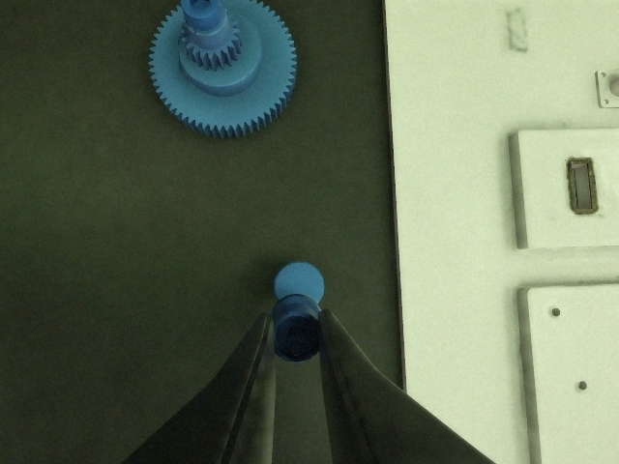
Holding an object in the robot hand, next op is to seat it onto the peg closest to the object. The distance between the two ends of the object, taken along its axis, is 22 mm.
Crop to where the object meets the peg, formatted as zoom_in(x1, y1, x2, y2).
zoom_in(230, 200, 430, 400)
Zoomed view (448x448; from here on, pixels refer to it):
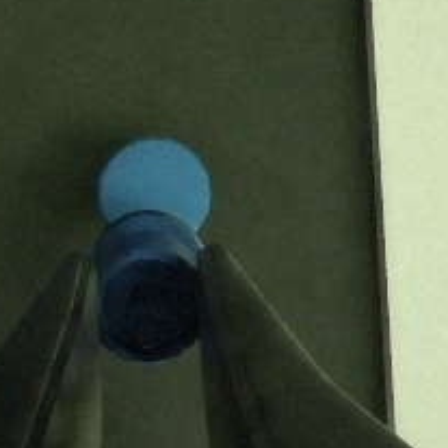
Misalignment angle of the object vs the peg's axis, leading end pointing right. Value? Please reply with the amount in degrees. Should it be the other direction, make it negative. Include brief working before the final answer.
Leading end at (148, 265)
20 mm back along its center line: (148, 324)
If it were straight, that would be at (150, 281)
The difference has a component of 1.2 px left
At about 9.6 px/mm, that's 1.2 / 9.6 = 0.1 mm
Its rear end leans asin(0.1 / 20) = 0° that way
So: 0
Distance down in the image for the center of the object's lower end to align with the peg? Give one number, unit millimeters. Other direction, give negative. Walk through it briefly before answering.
Leading end at (148, 265), peg at (154, 193)
Gap along the axis ≈ 16.4 mm
Pushed straight on, it lands at (146, 255)
Its miss has a component of 62.0 px down in the image
Scale that way ≈ 7.18 px/mm
Offset = 62.0 / 7.18 = 8.6 mm
So: -8.6
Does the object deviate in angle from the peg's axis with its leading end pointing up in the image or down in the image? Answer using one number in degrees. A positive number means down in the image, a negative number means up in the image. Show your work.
Leading end at (148, 265)
20 mm back along its center line: (148, 324)
If it were straight, that would be at (150, 281)
The difference has a component of 43.7 px down in the image
At about 9.79 px/mm, that's 43.7 / 9.79 = 4.5 mm
Its rear end leans asin(4.5 / 20) = 13° that way, so its leading end points up in the image
So: -13
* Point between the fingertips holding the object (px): (142, 272)
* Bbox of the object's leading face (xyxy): [89, 208, 205, 321]
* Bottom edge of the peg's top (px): (154, 251)
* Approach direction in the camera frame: [-0.04, 0.11, 0.99]
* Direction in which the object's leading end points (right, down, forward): [-0.03, -0.12, 0.99]
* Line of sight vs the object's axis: 18 degrees
